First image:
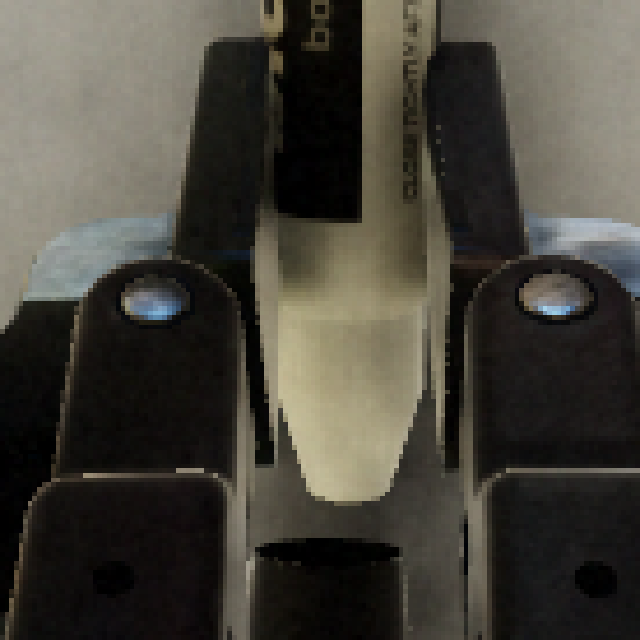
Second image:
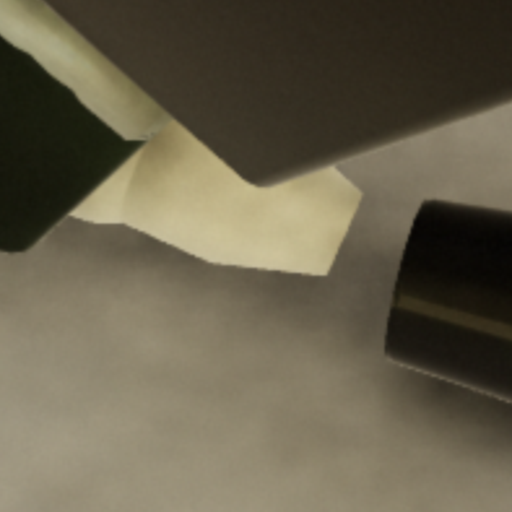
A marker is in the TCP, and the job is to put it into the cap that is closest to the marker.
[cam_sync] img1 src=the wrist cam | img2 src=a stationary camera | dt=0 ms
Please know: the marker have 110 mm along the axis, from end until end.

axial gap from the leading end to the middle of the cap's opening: 6.8 mm
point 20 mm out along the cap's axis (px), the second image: [197, 227]
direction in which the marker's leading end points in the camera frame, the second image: [0.91, 0.41, 0.05]
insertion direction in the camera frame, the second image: [0.96, 0.25, -0.13]

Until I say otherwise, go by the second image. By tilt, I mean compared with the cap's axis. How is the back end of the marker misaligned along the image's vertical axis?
Tilted up

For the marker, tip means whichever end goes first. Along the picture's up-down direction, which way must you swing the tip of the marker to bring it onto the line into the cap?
Upward
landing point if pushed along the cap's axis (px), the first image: [347, 557]
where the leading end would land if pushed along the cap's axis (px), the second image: [417, 253]
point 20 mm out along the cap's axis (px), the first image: [331, 348]
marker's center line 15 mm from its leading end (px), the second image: [191, 165]
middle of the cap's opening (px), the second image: [410, 280]

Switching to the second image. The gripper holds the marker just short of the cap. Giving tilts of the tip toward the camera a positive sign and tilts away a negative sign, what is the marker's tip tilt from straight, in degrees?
-9°

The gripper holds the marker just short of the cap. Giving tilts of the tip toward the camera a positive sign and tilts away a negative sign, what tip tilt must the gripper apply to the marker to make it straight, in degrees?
+9°
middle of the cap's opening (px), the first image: [328, 554]
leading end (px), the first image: [348, 486]
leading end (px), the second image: [344, 235]
